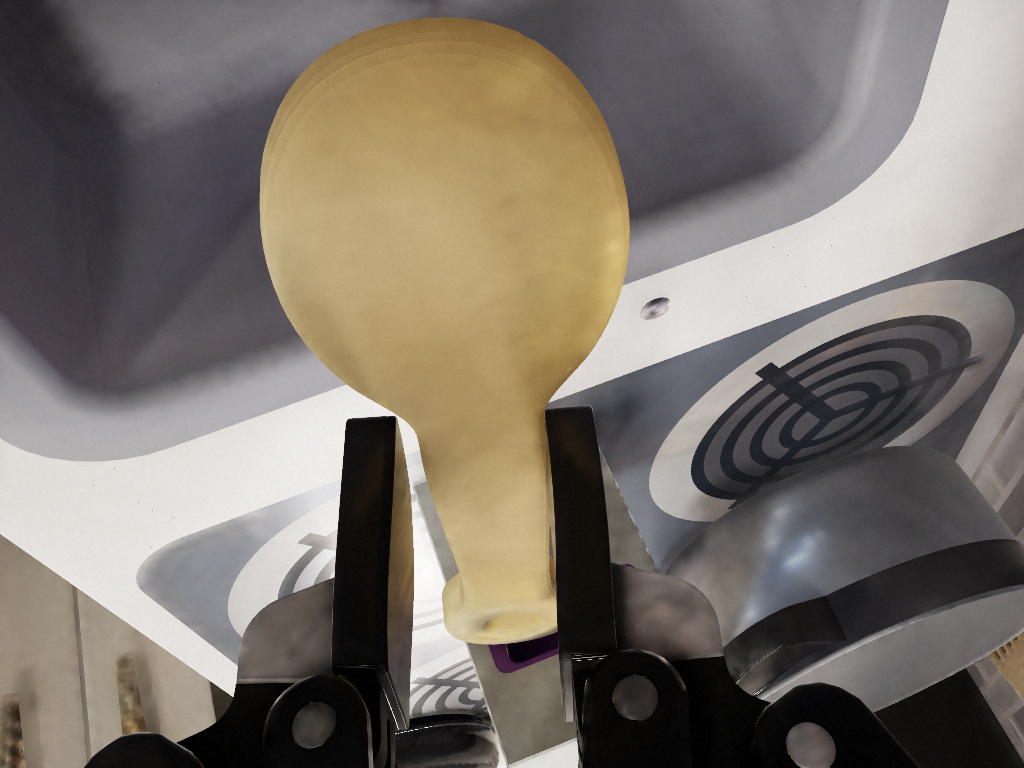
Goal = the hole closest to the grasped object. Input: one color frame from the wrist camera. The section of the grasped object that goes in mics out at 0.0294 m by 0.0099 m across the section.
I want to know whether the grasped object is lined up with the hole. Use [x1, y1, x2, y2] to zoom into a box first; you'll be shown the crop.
[300, 378, 690, 768]
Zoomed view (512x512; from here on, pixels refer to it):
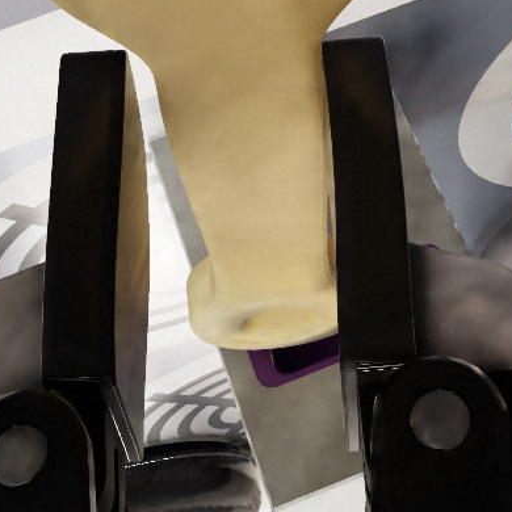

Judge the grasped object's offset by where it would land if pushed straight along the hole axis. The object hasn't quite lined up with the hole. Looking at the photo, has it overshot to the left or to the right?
It has overshot to the left.

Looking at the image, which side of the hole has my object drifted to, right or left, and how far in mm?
Left, 11.9 mm

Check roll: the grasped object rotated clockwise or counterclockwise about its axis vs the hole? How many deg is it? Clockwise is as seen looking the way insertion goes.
Clockwise, 12°

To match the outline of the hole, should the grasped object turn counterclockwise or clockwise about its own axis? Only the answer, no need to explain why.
Counterclockwise

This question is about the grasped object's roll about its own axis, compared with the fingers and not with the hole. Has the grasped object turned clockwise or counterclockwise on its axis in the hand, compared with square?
Counterclockwise
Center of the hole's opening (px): [351, 313]
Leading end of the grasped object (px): [282, 323]
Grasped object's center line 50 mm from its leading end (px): [264, 203]
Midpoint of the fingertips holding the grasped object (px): [224, 95]
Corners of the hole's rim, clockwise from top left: [256, 315], [420, 251], [447, 311], [278, 378]
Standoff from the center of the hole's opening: 1.8 mm
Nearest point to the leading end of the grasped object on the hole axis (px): [350, 309]
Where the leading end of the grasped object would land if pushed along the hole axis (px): [283, 326]
